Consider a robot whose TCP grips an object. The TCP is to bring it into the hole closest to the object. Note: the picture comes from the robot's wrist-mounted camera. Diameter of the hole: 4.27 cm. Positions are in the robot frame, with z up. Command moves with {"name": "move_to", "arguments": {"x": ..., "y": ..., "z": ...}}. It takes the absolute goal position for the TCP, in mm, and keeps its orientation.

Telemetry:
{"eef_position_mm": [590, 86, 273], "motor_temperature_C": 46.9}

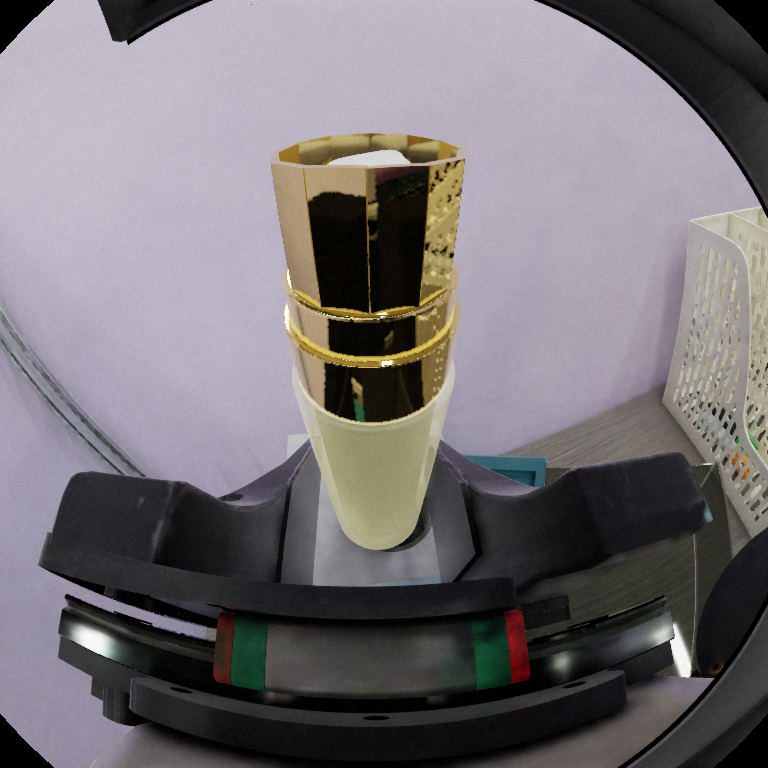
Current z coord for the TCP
273
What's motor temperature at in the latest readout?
46.9 C
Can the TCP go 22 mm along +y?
{"name": "move_to", "arguments": {"x": 590, "y": 108, "z": 273}}
